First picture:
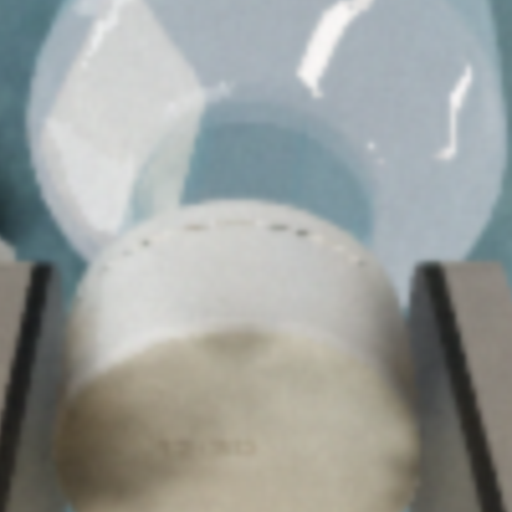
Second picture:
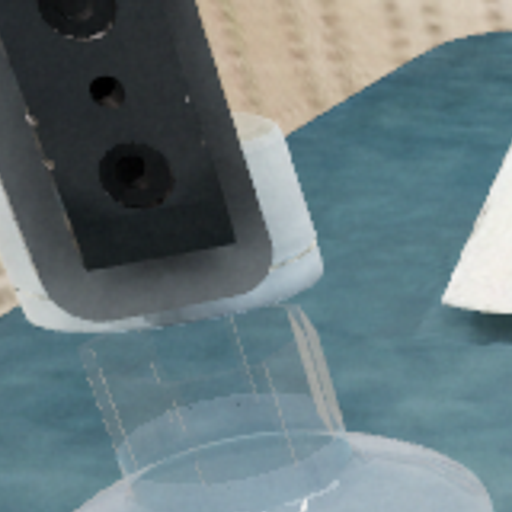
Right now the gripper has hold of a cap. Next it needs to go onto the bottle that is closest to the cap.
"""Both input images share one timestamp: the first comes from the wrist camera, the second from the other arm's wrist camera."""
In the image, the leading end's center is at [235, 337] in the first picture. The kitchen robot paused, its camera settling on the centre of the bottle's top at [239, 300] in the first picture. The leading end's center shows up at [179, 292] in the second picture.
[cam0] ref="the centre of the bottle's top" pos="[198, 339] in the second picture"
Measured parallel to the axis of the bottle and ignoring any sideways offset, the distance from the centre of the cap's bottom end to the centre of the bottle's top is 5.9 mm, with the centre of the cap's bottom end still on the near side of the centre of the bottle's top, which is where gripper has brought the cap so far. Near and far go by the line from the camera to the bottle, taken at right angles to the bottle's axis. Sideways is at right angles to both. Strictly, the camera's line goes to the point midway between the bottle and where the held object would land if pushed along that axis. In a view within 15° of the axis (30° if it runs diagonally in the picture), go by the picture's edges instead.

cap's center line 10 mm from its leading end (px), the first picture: [236, 411]
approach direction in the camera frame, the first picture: [0.11, -0.65, 0.76]
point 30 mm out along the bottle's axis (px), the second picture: [112, 82]
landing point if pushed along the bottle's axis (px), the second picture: [195, 339]
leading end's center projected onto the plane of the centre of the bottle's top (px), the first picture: [242, 299]

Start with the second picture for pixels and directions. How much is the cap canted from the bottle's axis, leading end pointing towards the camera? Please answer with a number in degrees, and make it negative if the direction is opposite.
+7

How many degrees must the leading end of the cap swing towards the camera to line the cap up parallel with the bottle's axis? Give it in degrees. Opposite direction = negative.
-7
